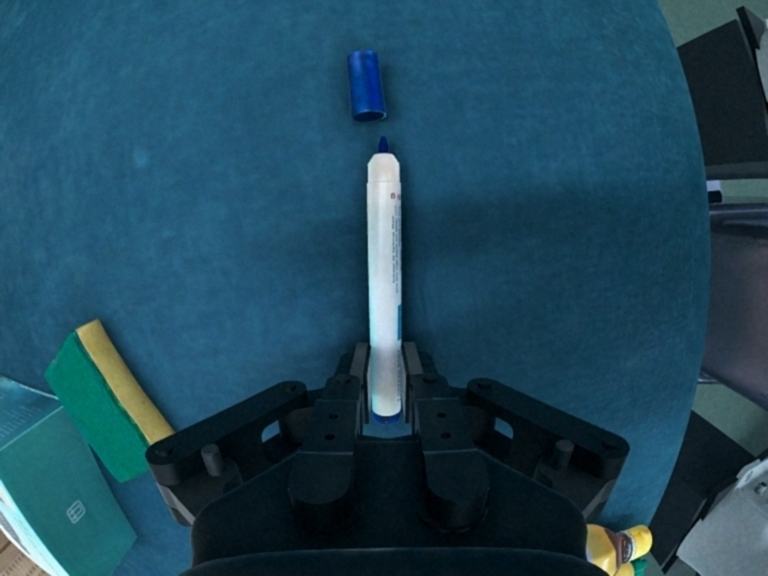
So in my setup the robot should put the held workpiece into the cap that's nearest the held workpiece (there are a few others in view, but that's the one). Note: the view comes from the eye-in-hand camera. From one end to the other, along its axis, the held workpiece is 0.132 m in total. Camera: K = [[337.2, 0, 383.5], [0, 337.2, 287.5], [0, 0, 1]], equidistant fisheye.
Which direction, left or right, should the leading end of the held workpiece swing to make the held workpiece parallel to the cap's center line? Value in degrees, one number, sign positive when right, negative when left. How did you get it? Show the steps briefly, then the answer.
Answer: Leading end at (383, 136)
50 mm back along its center line: (384, 253)
If it were straight, that would be at (395, 252)
The difference has a component of 11.1 px left
At about 2.36 px/mm, that's 11.1 / 2.36 = 4.7 mm
Its rear end leans asin(4.7 / 50) = 5° that way, so its leading end points right
So: -5
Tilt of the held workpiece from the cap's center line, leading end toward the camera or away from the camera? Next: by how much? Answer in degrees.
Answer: toward, 1°
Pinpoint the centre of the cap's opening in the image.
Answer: (368, 116)
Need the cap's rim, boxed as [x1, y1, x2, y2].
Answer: [352, 111, 384, 121]
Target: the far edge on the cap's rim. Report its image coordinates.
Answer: (369, 121)
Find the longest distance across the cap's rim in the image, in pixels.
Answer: 32 px
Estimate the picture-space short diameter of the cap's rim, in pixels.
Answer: 10 px
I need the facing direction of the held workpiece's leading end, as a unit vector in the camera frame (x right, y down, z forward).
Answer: [-0.01, -0.98, -0.21]
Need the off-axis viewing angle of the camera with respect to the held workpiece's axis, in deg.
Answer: 77°
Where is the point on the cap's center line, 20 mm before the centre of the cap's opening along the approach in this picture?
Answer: (373, 160)
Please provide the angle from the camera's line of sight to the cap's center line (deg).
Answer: 72°
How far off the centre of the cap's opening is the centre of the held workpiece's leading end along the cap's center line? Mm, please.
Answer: 10.0 mm
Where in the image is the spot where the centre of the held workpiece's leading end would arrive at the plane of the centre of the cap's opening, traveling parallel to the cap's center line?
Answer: (380, 115)
